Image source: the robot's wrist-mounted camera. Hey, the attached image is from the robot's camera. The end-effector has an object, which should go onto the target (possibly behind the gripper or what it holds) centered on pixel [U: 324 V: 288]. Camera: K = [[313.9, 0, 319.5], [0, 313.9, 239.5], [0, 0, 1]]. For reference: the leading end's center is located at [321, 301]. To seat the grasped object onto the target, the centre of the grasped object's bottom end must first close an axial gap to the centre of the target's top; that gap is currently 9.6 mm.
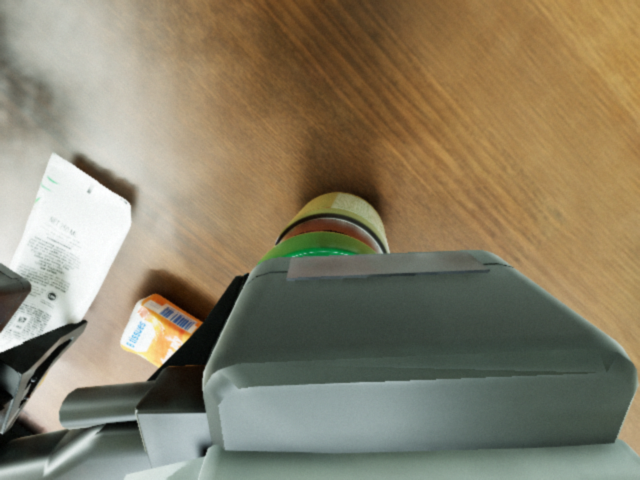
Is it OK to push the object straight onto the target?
Not yet. Swing the object's rear end 9° to the left, pivoting on its leading end. Shift the object 1.2 mm nearer to the camera. Then slide it straight on.
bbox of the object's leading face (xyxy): [247, 231, 394, 361]
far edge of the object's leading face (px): [305, 359]
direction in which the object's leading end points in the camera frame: [-0.02, -0.34, 0.94]
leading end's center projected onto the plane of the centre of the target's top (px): [324, 291]
